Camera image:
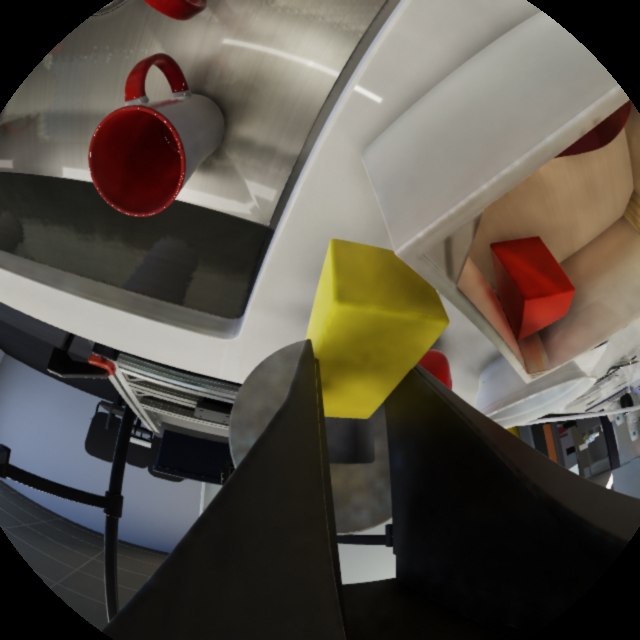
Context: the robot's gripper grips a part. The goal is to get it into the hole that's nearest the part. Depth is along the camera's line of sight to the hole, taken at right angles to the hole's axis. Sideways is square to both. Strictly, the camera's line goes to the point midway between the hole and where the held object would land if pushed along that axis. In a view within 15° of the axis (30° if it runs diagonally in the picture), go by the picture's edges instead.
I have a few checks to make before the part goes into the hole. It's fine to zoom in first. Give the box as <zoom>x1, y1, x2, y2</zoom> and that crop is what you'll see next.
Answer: <zoom>170, 170, 500, 500</zoom>
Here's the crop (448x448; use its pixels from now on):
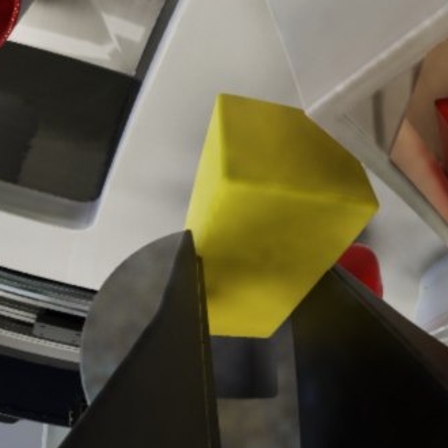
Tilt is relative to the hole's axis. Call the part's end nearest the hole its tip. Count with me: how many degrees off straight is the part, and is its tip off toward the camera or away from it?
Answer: 7.0 degrees, toward the camera.
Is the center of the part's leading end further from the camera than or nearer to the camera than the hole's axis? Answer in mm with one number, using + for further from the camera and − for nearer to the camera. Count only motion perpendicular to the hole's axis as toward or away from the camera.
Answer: 10.5
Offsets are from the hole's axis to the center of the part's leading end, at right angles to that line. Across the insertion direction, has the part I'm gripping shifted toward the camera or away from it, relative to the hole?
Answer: It has shifted away from the camera.
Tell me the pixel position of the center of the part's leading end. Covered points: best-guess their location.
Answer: (222, 293)
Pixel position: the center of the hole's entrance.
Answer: (228, 350)
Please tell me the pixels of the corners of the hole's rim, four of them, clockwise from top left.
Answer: (181, 302), (274, 307), (278, 398), (175, 396)
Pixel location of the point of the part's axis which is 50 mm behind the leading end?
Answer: (276, 178)
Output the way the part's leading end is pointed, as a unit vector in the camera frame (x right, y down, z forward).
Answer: [-0.19, 0.66, 0.72]
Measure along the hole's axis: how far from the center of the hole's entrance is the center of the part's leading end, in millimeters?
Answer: 14.3 mm
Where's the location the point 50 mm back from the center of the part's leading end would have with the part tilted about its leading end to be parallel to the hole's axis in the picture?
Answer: (265, 196)
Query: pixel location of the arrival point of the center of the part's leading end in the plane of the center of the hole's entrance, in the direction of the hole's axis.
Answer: (215, 308)
